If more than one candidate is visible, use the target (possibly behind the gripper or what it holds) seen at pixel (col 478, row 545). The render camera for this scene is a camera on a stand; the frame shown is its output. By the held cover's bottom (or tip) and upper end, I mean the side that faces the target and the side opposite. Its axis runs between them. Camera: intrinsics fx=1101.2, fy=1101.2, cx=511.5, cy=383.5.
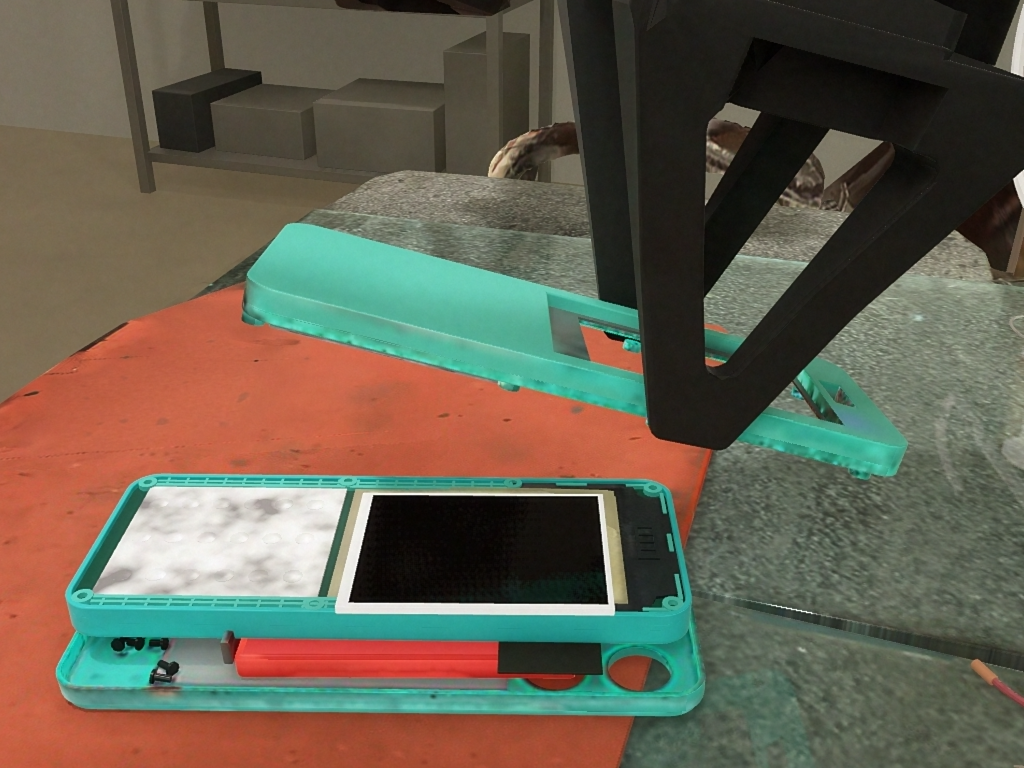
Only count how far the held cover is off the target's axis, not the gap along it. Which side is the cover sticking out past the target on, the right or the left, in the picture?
right
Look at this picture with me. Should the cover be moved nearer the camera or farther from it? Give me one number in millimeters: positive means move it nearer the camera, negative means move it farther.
+11 mm
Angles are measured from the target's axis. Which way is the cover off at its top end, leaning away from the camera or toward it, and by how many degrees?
Away from the camera, 8°
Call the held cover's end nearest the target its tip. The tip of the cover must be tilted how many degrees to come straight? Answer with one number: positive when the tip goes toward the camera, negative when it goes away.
-8°
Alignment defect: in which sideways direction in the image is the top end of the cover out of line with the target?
Right
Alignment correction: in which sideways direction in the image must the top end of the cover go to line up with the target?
Left
